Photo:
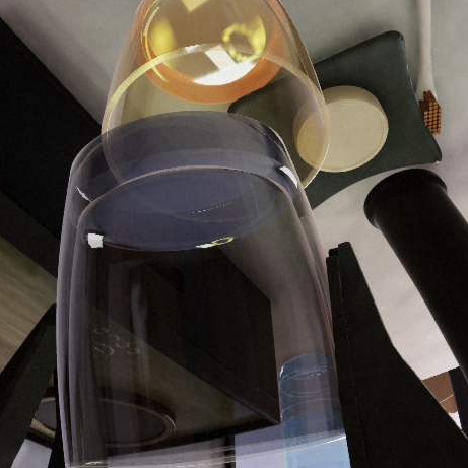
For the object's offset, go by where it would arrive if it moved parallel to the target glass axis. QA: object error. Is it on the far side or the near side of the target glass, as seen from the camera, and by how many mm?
Near side, 2.5 mm
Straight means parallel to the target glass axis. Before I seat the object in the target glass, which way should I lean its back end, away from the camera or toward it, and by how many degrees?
Toward the camera, by 18 degrees.
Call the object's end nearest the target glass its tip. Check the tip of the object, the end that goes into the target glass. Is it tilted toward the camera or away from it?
Toward the camera
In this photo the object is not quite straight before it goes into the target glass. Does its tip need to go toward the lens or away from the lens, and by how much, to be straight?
Away from the lens, 18°
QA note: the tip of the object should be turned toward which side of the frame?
Right
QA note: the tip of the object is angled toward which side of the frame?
Left
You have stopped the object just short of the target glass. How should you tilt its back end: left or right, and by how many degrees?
Left, 7°
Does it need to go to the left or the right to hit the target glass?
right
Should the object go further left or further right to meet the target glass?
right
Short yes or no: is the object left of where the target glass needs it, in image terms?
Yes
